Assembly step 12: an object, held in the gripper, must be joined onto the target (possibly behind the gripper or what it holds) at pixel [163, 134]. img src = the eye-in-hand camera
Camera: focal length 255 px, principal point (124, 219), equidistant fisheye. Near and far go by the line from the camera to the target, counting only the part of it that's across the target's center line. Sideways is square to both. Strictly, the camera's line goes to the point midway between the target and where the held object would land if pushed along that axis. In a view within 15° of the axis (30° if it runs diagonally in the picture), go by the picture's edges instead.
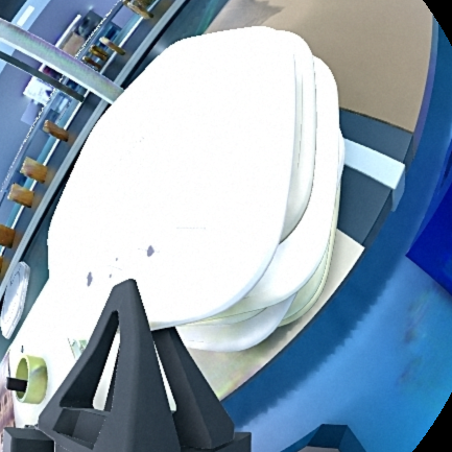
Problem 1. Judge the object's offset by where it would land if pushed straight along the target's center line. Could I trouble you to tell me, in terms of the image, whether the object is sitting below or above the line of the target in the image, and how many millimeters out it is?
Below, 30.2 mm
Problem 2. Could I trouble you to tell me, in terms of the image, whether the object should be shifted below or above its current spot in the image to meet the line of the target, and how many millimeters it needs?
Above, 30.2 mm
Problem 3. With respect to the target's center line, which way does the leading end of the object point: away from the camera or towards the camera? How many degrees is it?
towards, 0.7°
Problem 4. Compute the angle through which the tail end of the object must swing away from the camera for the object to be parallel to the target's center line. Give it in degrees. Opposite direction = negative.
-0.7
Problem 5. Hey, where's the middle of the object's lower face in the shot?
(134, 161)
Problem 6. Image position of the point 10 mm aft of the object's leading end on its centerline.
(123, 155)
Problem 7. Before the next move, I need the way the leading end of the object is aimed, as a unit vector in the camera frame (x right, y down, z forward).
[0.79, 0.39, 0.48]
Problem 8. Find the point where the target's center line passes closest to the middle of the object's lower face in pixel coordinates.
(149, 124)
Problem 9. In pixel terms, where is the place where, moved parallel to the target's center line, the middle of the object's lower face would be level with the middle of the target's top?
(150, 171)
